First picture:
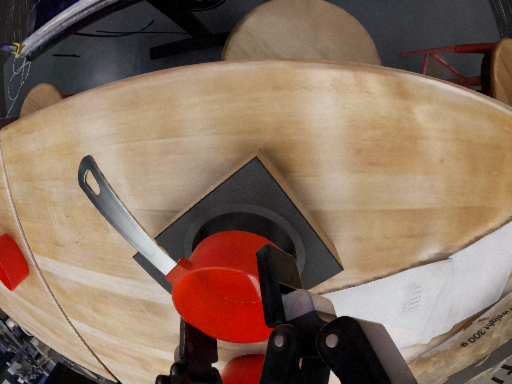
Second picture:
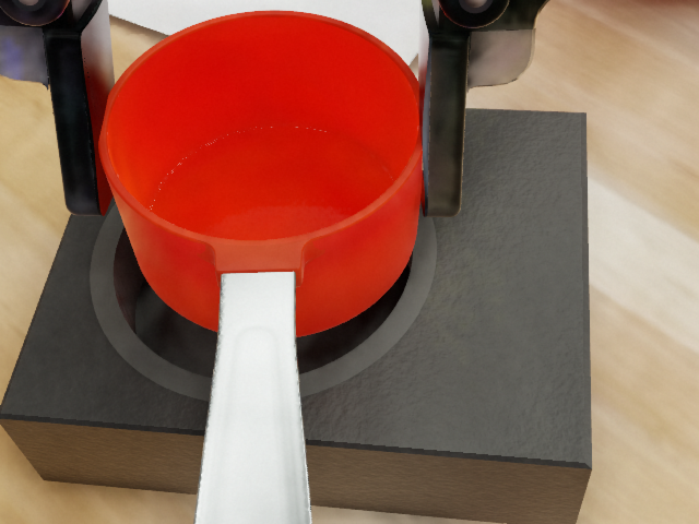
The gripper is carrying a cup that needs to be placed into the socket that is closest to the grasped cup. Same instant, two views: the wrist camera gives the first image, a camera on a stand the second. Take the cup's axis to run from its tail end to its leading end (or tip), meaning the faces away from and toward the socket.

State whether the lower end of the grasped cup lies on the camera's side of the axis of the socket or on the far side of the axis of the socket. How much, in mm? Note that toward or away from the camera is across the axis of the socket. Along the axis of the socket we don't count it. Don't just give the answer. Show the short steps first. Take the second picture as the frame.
The second picture: leading end at (276, 225), socket at (262, 249)
The first picture: leading end at (240, 270), socket at (242, 260)
Let g be the gap along the axis, d the offset away from the second picture's camera, and s the offset to the right in the second picture
s ≈ 4.1 mm
In the second picture it looks 4.3 mm out along the axis: 0.61 g + 0.79 d - 0.01 s = 4.3
In the first picture it looks 0.0 mm across the axis (right is positive): 0.94 d - 0.35 s = 0.0
Solving: g = 5.1 mm, d = 1.5 mm
So: Far side, 1.5 mm
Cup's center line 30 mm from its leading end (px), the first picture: (231, 308)
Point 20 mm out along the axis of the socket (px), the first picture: (238, 281)
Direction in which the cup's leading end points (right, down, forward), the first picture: [0.11, -0.37, 0.92]
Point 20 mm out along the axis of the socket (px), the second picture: (248, 190)
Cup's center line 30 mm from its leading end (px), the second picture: (264, 127)
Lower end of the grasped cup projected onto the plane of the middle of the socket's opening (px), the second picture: (279, 240)
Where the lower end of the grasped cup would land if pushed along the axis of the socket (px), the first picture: (241, 265)
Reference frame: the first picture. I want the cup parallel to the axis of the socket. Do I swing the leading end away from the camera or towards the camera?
Away
